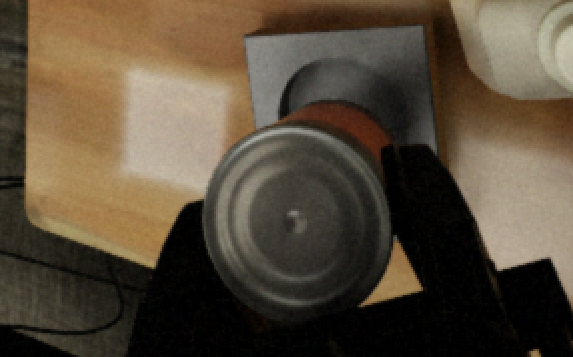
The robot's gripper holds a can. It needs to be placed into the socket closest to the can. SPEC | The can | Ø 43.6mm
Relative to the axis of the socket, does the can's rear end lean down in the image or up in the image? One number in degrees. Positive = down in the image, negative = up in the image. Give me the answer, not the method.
-11

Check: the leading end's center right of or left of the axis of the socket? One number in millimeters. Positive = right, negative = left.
4.2

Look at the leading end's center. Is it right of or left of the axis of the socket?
Right

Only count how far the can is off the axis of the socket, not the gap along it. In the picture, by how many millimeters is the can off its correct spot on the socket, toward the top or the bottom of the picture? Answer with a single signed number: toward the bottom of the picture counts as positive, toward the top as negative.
+7.6 mm

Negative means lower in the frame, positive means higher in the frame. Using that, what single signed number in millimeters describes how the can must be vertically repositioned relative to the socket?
+7.6 mm

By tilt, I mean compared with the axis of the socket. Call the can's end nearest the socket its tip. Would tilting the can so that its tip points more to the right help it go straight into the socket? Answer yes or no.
yes

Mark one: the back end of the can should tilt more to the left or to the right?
left

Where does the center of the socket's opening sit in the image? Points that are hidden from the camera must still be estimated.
(340, 123)

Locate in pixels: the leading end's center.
(334, 167)

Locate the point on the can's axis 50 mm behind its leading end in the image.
(303, 210)

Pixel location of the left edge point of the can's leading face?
(268, 159)

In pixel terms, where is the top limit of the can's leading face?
(337, 98)

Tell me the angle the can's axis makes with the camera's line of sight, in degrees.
14°

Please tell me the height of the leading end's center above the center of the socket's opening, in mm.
19.9 mm

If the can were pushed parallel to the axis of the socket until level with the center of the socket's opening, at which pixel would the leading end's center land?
(351, 146)

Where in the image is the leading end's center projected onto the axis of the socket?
(322, 142)
